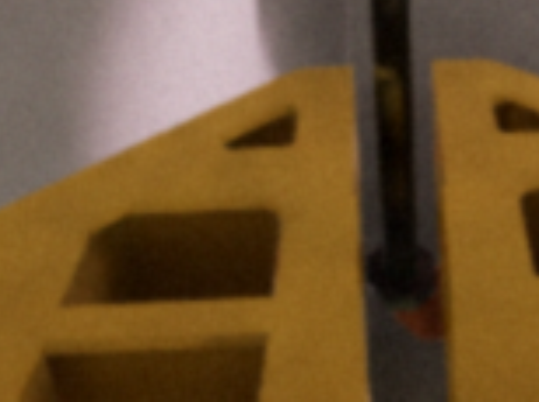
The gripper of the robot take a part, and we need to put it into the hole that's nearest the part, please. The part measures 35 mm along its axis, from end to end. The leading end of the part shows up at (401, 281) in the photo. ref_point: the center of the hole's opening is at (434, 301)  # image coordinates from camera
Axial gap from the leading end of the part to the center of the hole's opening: 5.6 mm
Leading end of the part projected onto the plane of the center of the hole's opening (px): (404, 323)
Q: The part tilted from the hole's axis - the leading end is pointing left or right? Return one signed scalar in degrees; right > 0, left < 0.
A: -1
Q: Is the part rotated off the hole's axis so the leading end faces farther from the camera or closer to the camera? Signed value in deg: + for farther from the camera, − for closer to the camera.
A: -4
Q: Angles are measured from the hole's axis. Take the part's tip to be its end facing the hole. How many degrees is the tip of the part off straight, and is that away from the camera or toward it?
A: 4°, toward the camera
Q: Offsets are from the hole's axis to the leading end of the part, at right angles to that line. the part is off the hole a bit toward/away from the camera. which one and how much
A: toward, 1.9 mm
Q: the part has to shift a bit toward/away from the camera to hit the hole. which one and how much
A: away, 1.9 mm
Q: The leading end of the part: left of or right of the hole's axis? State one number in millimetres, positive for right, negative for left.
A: -2.7
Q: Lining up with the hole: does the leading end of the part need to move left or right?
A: Right
